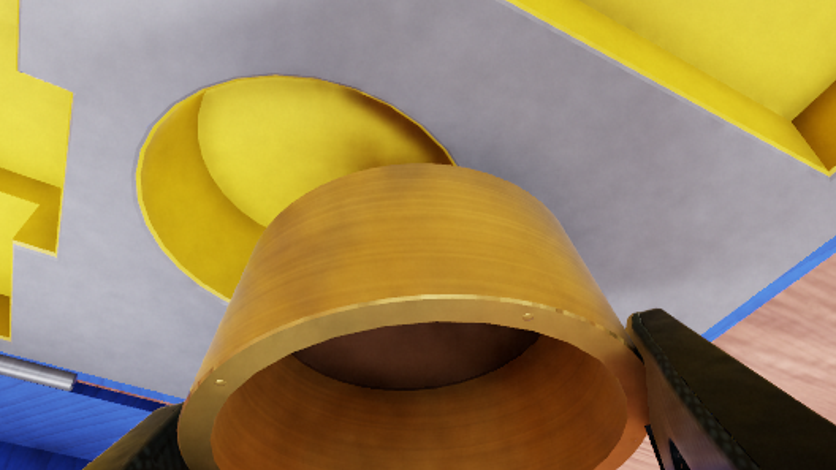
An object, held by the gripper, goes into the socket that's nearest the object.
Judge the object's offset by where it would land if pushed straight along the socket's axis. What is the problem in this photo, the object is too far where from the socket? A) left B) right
B
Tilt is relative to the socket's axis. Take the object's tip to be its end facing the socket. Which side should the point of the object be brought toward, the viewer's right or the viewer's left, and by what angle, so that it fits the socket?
The viewer's right, 6°
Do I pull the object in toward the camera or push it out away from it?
Push it out away from the camera, 5.6 mm.
